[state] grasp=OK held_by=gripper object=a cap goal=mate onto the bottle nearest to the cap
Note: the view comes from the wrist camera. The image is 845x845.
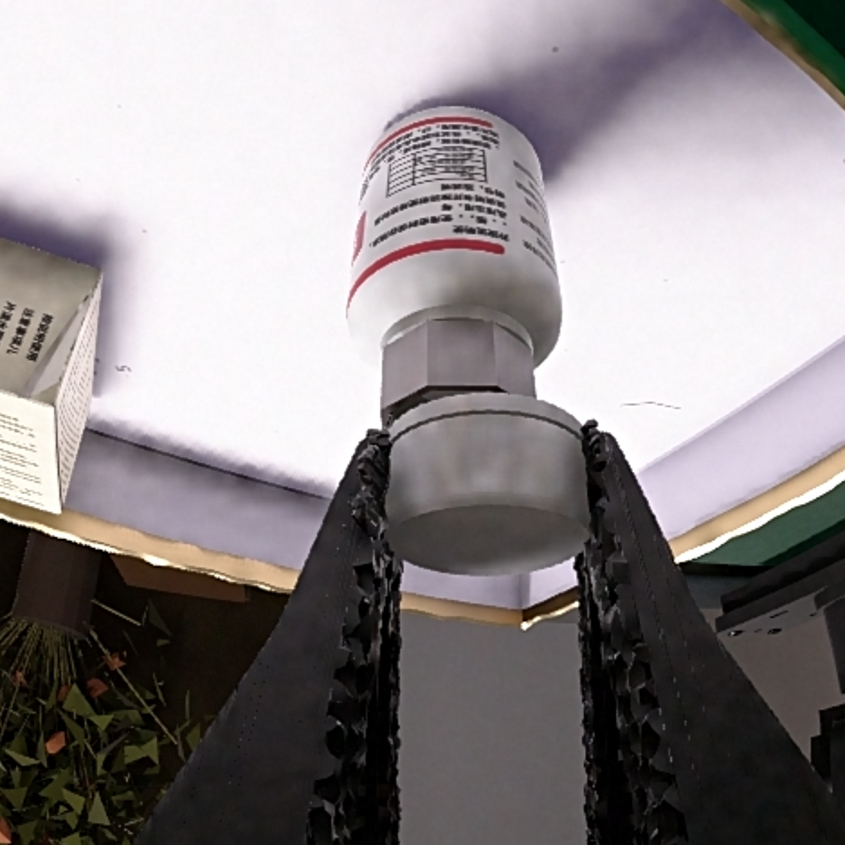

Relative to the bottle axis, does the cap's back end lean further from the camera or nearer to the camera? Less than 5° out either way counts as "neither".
neither
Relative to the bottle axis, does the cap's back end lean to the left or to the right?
left
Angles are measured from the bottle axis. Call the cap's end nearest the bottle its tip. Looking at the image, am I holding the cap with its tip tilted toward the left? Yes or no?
No
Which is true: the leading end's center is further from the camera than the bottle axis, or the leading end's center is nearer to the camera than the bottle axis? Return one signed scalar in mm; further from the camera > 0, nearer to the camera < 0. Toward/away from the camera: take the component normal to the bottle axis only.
0.0
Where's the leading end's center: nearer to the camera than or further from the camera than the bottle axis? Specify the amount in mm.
0.0 mm
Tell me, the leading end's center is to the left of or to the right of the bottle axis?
right
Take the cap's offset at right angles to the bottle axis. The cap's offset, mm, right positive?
4.1 mm
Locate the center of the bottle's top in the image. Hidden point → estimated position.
[457, 427]
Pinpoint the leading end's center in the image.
[486, 447]
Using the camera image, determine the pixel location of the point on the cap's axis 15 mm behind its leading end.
[488, 543]
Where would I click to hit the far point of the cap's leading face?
[486, 490]
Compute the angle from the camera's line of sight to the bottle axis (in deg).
60°
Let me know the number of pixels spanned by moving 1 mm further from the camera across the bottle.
3.4
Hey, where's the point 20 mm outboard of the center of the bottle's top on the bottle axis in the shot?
[462, 554]
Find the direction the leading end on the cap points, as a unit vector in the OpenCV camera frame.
[-0.01, -0.76, 0.65]
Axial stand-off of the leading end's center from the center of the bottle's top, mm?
3.5 mm
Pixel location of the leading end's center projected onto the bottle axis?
[458, 448]
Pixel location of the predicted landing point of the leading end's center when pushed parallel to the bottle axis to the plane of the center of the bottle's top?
[485, 426]
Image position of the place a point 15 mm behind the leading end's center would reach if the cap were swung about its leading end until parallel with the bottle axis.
[492, 543]
